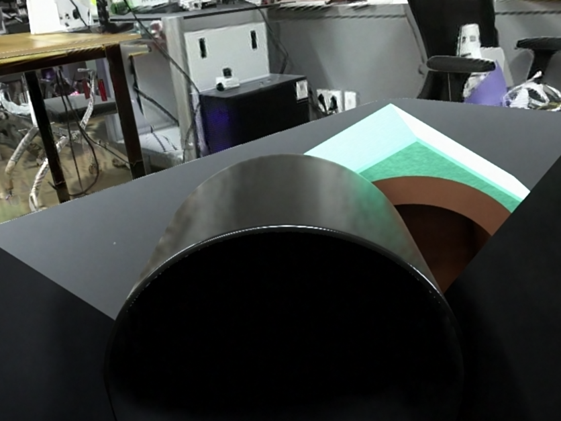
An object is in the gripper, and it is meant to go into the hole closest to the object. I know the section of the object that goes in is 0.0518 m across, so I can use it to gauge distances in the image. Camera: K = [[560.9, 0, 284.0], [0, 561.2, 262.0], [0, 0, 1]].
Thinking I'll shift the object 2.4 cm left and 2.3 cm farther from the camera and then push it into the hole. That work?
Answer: No. That move goes the wrong way. Shift the object 2.4 cm right and 2.3 cm farther from the camera. Then push it straight in.
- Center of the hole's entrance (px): (401, 305)
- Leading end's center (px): (287, 246)
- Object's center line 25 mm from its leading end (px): (286, 298)
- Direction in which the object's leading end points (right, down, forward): [0.01, -0.43, 0.90]
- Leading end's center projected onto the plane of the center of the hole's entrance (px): (287, 241)
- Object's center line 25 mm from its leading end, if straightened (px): (286, 302)
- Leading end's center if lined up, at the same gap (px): (403, 311)
